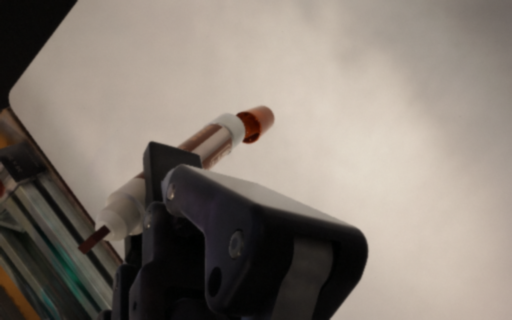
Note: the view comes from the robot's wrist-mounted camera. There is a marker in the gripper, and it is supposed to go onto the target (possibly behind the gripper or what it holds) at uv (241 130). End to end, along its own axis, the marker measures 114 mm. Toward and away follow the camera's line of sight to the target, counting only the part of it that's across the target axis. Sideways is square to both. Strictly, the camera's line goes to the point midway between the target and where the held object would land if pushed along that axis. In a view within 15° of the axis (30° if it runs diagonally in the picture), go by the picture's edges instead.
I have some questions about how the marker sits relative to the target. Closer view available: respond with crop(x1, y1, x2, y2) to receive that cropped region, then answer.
crop(180, 70, 280, 170)
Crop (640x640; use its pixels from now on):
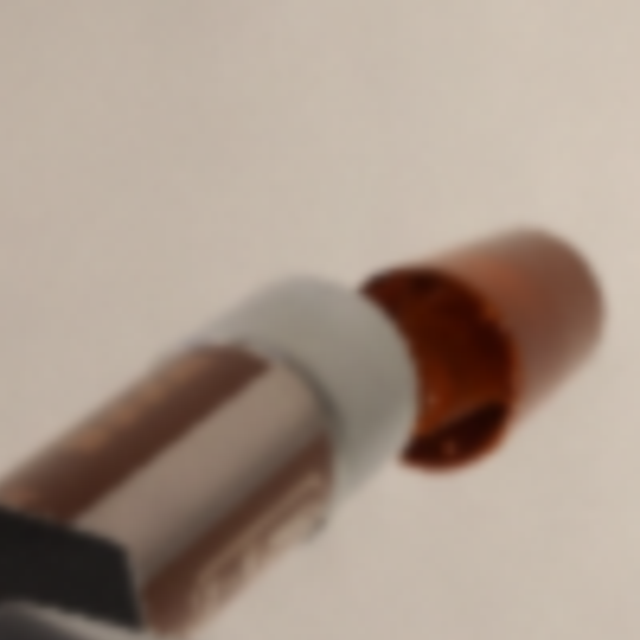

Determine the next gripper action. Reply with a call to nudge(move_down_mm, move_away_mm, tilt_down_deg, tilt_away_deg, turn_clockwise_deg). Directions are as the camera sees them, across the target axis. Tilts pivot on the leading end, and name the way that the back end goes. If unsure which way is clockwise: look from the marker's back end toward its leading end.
nudge(3.7, -0.1, -5, 2, 0)
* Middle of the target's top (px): (395, 387)
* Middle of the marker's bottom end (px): (315, 382)
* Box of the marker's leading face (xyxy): [213, 274, 419, 487]
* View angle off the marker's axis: 30°
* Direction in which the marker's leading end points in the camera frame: [0.34, -0.37, 0.87]
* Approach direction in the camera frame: [0.41, -0.32, 0.86]
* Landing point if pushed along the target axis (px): (371, 350)
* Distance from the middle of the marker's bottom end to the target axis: 3.7 mm
